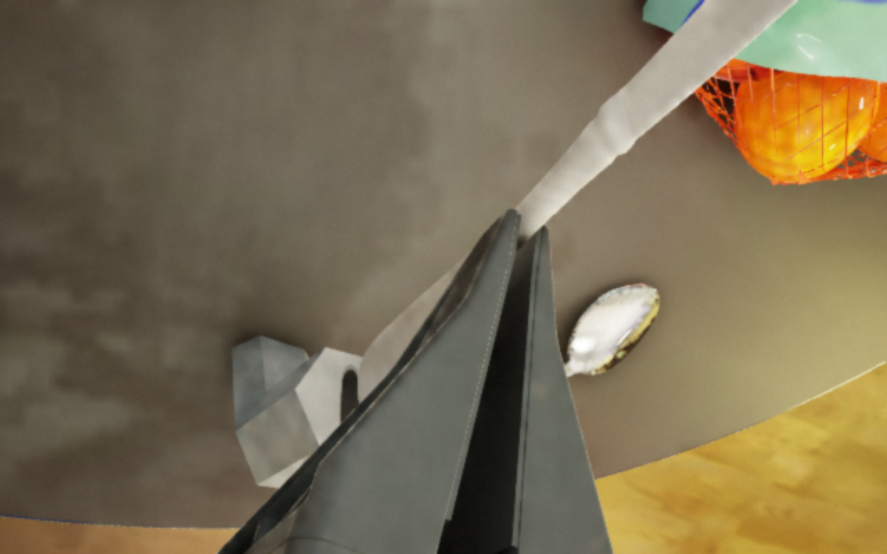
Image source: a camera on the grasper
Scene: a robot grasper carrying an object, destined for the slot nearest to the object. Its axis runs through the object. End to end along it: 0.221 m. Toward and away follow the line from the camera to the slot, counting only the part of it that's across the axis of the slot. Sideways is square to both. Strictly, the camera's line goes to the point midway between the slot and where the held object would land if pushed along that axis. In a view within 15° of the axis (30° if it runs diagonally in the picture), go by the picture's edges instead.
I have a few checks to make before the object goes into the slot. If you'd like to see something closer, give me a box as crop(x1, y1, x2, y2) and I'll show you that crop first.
crop(300, 280, 490, 470)
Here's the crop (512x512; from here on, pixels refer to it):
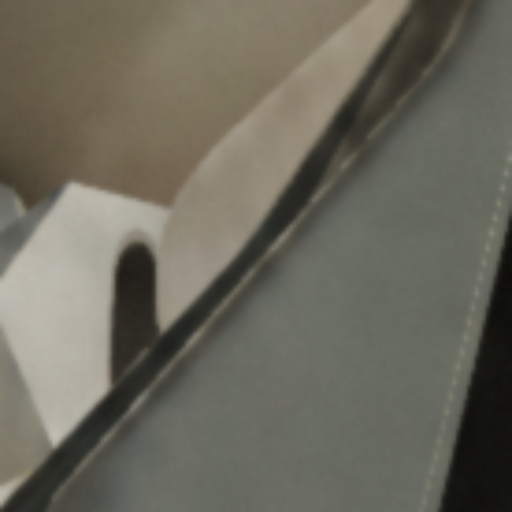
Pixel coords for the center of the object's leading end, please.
(165, 297)
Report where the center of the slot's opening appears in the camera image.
(135, 329)
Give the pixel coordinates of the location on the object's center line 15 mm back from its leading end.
(225, 234)
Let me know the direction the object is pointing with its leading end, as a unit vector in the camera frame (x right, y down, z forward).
[-0.49, 0.54, 0.69]
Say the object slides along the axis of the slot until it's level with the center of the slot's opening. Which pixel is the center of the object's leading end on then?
(101, 339)
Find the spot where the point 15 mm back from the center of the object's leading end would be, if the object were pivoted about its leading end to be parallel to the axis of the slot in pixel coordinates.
(239, 249)
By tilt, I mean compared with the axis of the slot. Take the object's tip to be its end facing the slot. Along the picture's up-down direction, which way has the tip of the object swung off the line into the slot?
Downward
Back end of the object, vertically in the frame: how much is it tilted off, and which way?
8°, up
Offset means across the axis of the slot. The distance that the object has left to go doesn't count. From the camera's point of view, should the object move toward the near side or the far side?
Toward the far side.
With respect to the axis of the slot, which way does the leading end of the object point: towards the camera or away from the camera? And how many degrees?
2° away
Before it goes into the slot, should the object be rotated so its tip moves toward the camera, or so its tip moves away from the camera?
It should be rotated so its tip moves toward the camera.
